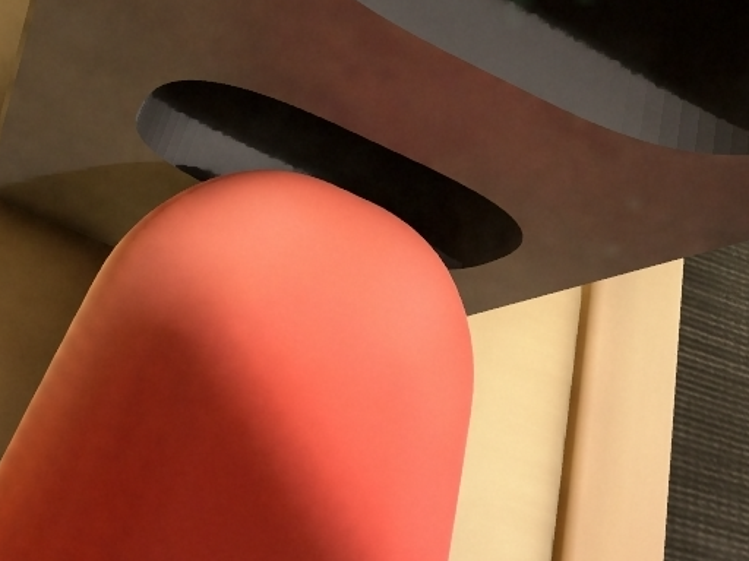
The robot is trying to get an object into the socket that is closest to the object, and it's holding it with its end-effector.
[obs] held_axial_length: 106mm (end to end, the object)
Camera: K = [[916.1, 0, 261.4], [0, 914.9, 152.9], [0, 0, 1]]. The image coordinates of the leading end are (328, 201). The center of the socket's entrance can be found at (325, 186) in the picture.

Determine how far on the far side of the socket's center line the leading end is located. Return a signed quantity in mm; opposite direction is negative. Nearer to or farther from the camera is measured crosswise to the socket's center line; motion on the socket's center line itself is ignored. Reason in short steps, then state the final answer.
Leading end at (328, 201), socket at (325, 186)
Gap along the axis ≈ 2.8 mm
Pushed straight in, it lands at (336, 175)
Its miss has a component of 13.5 px to the near side
Scale that way ≈ 4.16 px/mm
Offset = 13.5 / 4.16 = 3.2 mm
Answer: -3.2
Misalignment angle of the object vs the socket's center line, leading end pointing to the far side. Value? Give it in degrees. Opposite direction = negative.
-1
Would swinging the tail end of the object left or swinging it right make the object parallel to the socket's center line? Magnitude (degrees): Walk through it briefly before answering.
Leading end at (328, 201)
30 mm back along its center line: (223, 527)
If it were straight, that would be at (229, 530)
The difference has a component of 6.5 px left
At about 12.41 px/mm, that's 6.5 / 12.41 = 0.5 mm
Its tail end leans asin(0.5 / 30) = 1° that way, so its leading end points right
Answer: right, 1°
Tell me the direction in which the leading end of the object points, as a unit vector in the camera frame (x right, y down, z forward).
[0.31, -0.86, 0.40]
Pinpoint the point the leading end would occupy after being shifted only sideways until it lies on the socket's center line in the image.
(317, 211)
